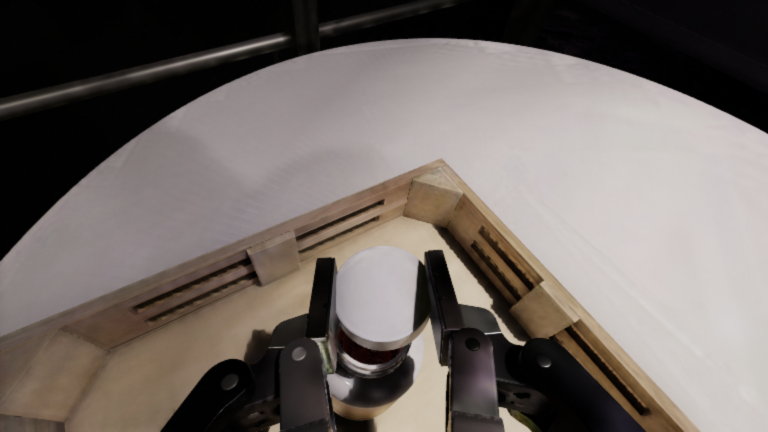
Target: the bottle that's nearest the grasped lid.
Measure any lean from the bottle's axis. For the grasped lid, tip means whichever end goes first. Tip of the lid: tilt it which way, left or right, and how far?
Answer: 8° to the left

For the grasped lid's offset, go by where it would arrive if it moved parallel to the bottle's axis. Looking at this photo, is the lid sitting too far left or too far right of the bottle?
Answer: It's sitting too far right.

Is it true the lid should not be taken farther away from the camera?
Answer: Yes

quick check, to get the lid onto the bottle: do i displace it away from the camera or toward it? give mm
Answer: toward the camera, 7.5 mm
